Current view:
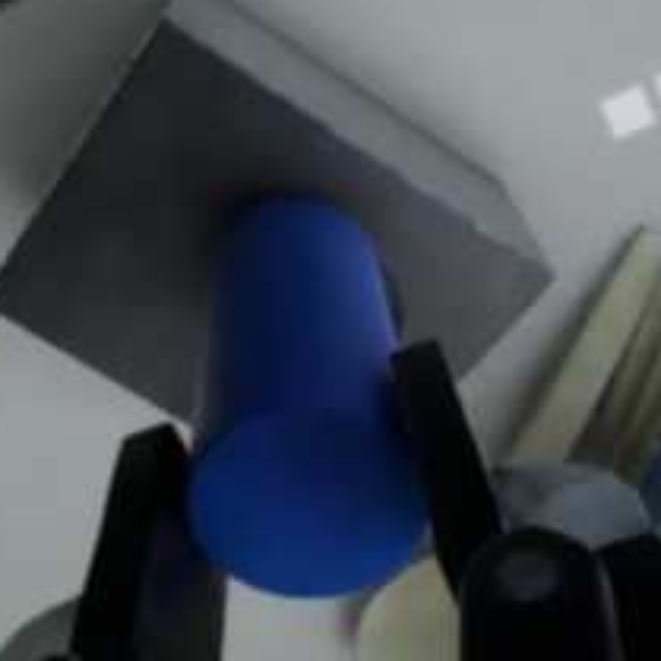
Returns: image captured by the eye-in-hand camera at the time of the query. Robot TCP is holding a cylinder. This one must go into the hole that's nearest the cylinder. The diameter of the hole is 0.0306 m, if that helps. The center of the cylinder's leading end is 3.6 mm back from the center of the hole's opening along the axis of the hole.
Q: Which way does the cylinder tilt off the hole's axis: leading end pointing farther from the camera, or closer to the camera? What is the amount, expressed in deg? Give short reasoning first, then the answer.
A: If it were straight, the cylinder would be seen about 27° from end-on
It's seen about 29° from end-on
Its back end leans 29 - 27 = 2° farther from the camera, so its leading end points closer to the camera
Final answer: 2° closer
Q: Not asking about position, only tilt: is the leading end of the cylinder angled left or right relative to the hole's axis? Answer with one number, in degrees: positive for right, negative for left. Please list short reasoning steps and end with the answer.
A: Leading end at (294, 274)
50 mm back along its center line: (302, 459)
If it were straight, that would be at (299, 451)
The difference has a component of 2.6 px right
At about 7.74 px/mm, that's 2.6 / 7.74 = 0.3 mm
Its back end leans asin(0.3 / 50) = 0° that way
Final answer: 0
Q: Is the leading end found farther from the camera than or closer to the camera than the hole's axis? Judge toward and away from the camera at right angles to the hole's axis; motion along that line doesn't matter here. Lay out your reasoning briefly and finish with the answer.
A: Leading end at (294, 274), hole at (321, 316)
Gap along the axis ≈ 3.6 mm
Pushed straight in, it lands at (293, 265)
Its miss has a component of 52.4 px closer to the camera
Scale that way ≈ 4.82 px/mm
Offset = 52.4 / 4.82 = 10.9 mm
Final answer: closer
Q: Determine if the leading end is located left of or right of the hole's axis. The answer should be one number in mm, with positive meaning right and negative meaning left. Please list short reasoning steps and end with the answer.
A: Leading end at (294, 274), hole at (321, 316)
Gap along the axis ≈ 3.6 mm
Pushed straight in, it lands at (293, 265)
Its miss has a component of 24.6 px left
Scale that way ≈ 5.46 px/mm
Offset = 24.6 / 5.46 = 4.5 mm
Final answer: -4.5
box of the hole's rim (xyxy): [239, 241, 404, 385]
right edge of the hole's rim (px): (404, 312)
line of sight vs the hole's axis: 30°
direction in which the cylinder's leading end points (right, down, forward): [0.06, -0.39, 0.92]
